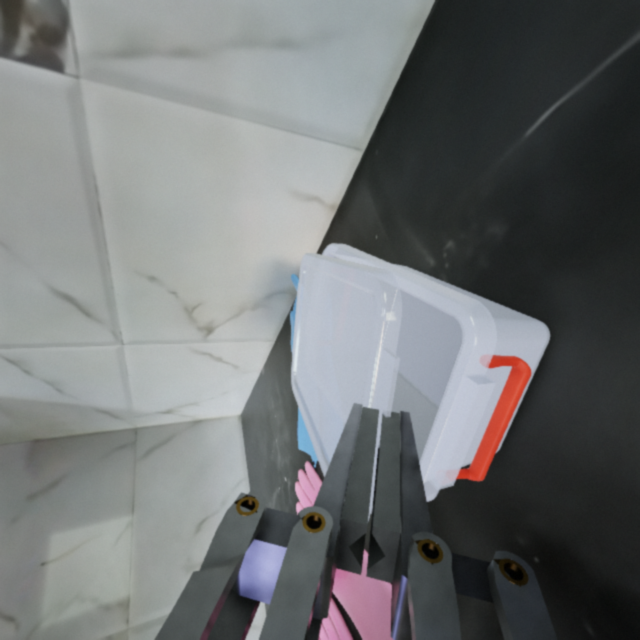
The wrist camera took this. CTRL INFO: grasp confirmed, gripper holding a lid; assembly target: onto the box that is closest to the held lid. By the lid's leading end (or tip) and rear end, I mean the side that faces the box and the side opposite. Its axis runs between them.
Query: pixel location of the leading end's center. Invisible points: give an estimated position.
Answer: (328, 353)

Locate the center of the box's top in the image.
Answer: (357, 349)

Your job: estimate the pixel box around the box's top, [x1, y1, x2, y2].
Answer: [299, 238, 503, 532]

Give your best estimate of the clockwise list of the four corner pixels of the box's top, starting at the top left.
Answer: (319, 238), (503, 321), (420, 532), (299, 361)

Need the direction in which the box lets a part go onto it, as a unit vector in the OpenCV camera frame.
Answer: [0.90, 0.00, 0.43]

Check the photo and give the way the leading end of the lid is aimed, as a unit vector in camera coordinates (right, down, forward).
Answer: [0.97, 0.04, 0.26]

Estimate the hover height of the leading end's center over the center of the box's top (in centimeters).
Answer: 2.69 cm

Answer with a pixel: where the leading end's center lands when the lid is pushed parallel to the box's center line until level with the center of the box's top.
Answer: (358, 352)

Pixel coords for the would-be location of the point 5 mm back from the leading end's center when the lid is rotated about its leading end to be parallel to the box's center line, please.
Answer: (322, 354)

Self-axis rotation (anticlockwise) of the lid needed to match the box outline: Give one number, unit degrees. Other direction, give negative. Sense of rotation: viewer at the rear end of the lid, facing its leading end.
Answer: -8

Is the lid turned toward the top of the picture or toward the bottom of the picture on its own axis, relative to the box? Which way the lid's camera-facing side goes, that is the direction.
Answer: up

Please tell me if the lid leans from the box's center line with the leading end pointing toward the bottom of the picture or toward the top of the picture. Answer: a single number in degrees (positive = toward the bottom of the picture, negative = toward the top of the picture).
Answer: 3

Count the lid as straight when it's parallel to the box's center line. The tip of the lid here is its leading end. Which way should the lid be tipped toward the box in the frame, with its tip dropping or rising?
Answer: rising

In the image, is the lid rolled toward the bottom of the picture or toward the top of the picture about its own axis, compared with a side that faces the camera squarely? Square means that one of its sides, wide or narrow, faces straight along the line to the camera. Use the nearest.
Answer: down

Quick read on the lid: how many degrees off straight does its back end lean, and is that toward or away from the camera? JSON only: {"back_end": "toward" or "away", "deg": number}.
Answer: {"back_end": "away", "deg": 10}

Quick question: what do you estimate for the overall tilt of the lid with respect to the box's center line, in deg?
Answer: 11°
